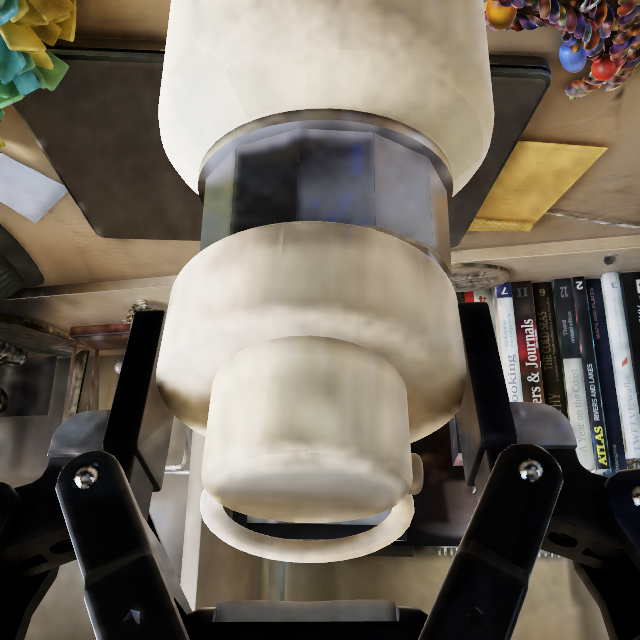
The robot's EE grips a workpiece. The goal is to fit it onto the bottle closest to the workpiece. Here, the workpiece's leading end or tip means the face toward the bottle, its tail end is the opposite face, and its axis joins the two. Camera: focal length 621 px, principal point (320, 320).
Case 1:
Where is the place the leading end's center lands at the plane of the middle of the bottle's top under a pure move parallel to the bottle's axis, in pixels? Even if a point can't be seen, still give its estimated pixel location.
(314, 280)
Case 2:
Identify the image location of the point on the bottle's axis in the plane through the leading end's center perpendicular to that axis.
(324, 317)
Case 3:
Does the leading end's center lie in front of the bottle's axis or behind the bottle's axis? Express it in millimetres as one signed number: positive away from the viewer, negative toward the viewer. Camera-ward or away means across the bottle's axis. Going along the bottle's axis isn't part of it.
-0.5
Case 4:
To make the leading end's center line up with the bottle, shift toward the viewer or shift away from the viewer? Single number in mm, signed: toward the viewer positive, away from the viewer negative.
-0.5
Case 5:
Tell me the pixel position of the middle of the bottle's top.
(324, 281)
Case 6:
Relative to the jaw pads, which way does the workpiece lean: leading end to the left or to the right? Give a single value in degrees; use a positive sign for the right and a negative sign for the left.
1
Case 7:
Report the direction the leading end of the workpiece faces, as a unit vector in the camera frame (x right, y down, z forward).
[0.01, -0.83, 0.56]
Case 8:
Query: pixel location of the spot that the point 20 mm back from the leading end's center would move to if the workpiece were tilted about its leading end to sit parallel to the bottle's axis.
(312, 394)
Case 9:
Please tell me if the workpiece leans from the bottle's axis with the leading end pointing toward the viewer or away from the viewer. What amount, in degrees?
15° away
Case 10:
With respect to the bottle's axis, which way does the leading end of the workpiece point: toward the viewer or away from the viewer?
away
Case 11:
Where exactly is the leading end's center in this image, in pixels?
(313, 316)
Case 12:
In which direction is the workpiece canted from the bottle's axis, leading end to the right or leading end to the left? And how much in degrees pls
0°
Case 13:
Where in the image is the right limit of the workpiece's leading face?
(454, 318)
